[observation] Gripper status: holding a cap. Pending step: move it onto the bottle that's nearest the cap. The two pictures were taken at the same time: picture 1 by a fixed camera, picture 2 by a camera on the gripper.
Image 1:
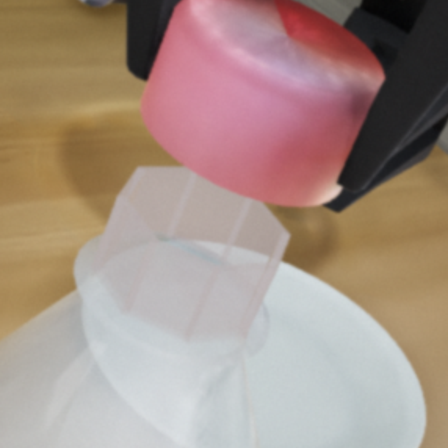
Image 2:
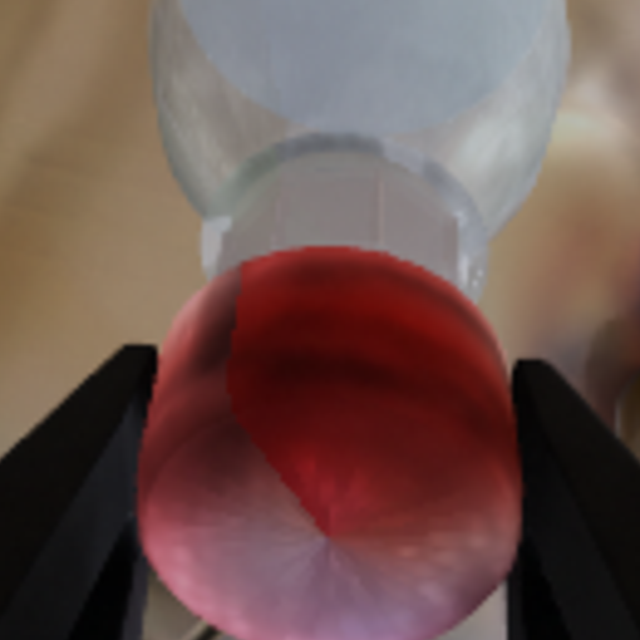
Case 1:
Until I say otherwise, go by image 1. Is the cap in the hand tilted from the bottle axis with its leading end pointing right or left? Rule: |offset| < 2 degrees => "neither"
neither

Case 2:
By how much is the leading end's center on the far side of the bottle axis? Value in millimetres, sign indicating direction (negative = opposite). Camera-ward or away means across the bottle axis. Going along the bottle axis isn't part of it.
4.6

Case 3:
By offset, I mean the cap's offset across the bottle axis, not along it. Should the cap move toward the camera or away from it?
toward
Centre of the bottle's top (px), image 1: (205, 215)
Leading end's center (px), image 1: (243, 138)
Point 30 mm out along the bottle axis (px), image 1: (280, 36)
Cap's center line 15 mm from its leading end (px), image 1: (283, 49)
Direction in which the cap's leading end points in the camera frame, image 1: [-0.35, 0.78, 0.52]
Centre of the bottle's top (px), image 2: (337, 345)
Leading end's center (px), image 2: (334, 390)
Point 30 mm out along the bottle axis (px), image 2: (323, 591)
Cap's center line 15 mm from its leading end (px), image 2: (330, 517)
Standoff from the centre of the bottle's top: 11.7 mm
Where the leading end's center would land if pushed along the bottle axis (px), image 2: (338, 309)
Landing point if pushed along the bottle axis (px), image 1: (216, 203)
